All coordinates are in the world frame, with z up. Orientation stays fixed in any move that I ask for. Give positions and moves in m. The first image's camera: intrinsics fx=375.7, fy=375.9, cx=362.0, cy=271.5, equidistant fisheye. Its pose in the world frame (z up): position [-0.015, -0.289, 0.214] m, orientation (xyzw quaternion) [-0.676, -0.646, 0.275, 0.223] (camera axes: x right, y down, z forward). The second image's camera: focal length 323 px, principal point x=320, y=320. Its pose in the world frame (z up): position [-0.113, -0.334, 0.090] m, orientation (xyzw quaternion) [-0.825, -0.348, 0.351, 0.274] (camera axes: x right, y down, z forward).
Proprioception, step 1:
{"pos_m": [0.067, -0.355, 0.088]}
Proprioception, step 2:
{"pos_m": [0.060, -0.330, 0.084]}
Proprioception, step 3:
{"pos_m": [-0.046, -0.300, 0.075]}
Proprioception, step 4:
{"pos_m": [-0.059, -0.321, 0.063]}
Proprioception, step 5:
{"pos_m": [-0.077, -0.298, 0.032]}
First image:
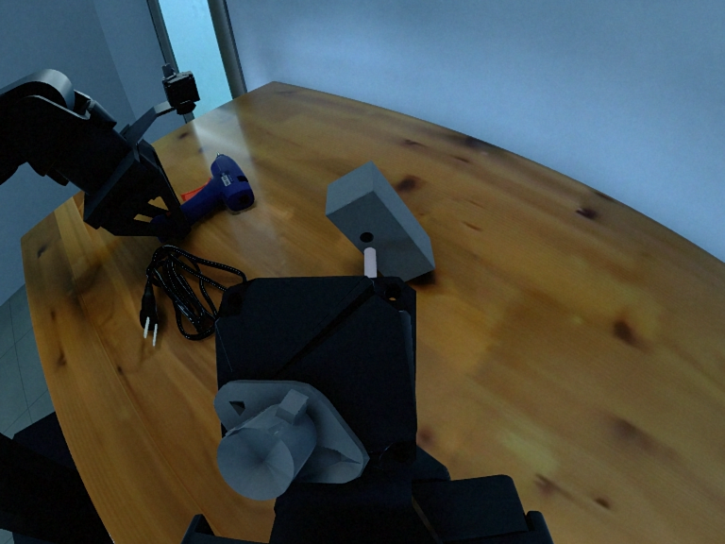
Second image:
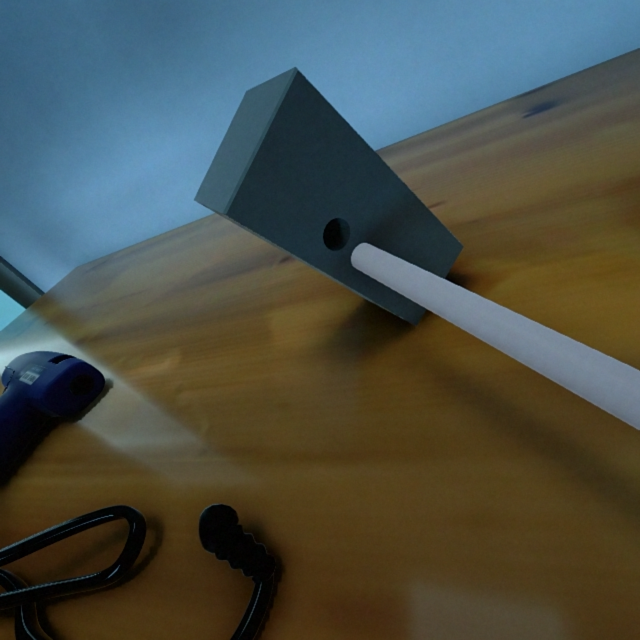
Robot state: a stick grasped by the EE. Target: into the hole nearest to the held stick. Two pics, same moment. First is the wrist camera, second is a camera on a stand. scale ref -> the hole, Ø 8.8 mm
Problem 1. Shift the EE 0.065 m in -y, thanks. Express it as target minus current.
[0.000, -0.065, 0.000]
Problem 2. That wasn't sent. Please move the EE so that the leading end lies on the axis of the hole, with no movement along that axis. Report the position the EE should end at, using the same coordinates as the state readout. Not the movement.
[-0.077, -0.299, 0.038]
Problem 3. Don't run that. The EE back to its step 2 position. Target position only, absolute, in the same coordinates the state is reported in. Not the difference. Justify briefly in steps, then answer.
Now at [-0.077, -0.298, 0.032]
Move by [0.137, -0.032, 0.052]
x: -0.077 + 0.137 = 0.060
y: -0.298 - 0.032 = -0.330
z: 0.032 + 0.052 = 0.084
So: [0.060, -0.330, 0.084]
